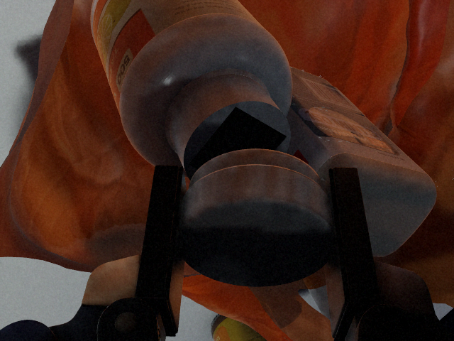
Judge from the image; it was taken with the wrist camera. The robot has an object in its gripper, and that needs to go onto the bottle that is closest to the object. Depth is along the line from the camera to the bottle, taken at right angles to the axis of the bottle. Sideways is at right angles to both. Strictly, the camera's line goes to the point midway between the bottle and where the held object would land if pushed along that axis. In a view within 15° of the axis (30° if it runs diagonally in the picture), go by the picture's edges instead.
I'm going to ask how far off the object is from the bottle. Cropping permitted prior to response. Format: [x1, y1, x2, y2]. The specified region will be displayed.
[100, 40, 370, 310]
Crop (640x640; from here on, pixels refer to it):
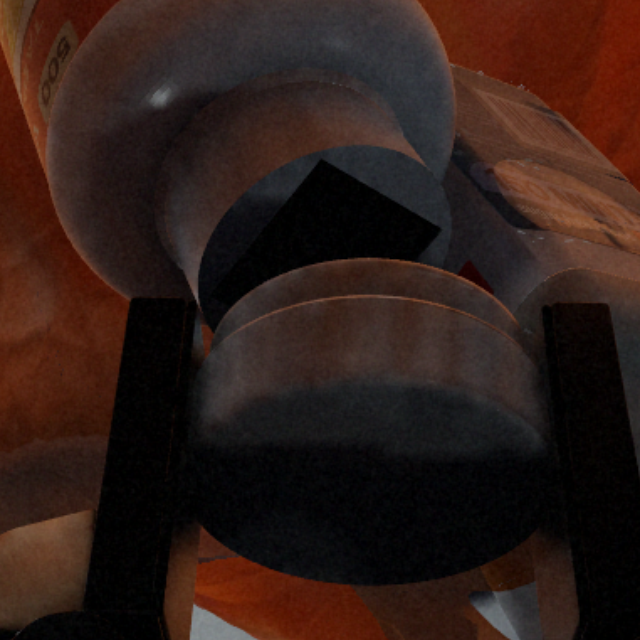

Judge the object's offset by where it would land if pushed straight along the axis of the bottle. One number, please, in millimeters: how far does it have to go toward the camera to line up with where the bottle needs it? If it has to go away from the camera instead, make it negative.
+6 mm

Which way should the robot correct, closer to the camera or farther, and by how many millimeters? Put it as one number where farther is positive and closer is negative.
-6 mm

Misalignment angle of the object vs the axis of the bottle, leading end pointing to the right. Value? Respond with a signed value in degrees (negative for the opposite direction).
23

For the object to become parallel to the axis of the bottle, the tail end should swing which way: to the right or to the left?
right
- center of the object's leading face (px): x=367, y=369
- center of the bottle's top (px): x=328, y=262
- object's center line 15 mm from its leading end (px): x=367, y=481
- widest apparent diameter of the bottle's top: 272 px
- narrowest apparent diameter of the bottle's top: 197 px
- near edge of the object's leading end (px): x=308, y=265
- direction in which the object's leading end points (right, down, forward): [0.04, -0.75, 0.66]
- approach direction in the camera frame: [-0.34, -0.62, 0.71]
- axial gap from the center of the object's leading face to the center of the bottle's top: 12 mm
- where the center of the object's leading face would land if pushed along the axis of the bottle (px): x=329, y=304
